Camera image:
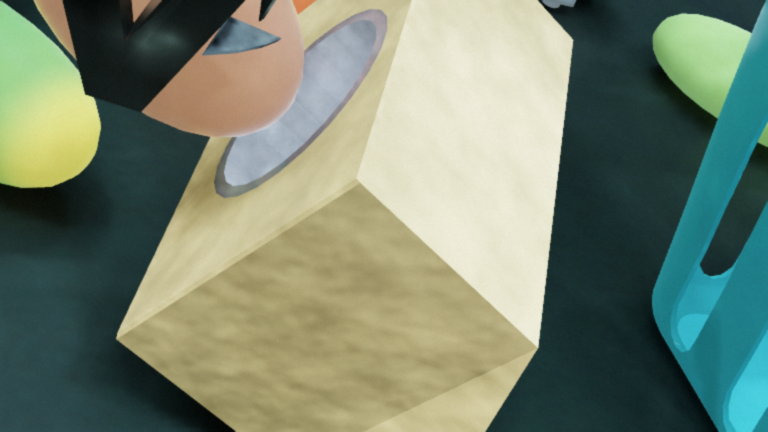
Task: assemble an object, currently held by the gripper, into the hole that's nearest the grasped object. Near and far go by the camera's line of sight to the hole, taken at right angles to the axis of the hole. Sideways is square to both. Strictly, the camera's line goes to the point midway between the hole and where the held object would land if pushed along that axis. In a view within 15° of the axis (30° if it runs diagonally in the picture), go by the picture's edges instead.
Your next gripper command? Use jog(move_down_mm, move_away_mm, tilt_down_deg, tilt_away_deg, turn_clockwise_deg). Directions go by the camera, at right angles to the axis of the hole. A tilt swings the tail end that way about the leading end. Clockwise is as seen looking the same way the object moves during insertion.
jog(-4.3, 6.8, 3, 1, 0)
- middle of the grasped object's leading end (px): (280, 114)
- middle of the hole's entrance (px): (298, 101)
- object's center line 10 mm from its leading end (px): (244, 76)
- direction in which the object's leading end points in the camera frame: [0.63, 0.66, 0.40]
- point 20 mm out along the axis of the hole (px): (223, 30)
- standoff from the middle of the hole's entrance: 2.8 mm
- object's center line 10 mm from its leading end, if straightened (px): (242, 78)
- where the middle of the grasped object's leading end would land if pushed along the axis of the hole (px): (290, 124)
